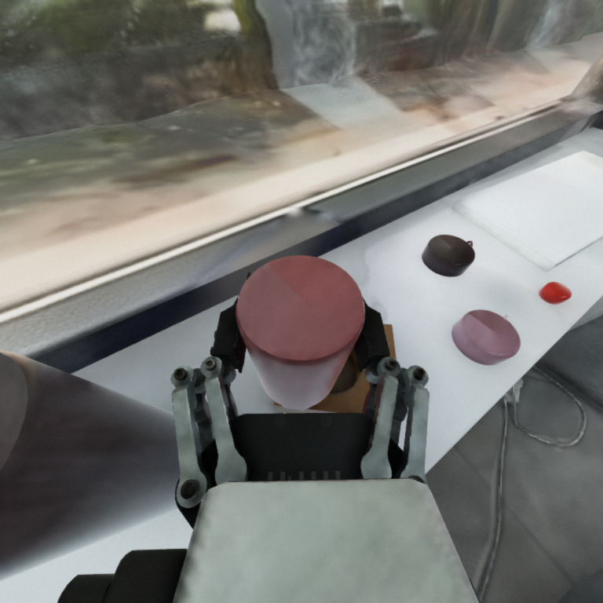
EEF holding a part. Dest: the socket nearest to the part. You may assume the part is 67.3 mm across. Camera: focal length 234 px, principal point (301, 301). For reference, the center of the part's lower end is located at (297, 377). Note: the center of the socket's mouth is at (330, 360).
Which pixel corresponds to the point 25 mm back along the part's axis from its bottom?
(298, 368)
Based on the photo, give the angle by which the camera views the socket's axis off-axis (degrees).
22
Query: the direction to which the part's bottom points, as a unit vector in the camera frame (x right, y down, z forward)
[-0.02, 0.57, 0.82]
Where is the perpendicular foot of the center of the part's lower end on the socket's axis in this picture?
(332, 355)
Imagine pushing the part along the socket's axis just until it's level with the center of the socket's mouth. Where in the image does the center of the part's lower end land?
(297, 381)
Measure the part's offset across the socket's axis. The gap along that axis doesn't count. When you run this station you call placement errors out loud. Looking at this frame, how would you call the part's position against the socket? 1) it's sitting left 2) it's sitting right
1
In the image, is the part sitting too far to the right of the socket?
No
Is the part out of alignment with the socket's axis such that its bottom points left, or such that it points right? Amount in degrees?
1° left
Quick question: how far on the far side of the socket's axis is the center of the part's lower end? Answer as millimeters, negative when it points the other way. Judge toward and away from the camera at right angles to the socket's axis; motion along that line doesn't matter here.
-28.5
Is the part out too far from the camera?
No
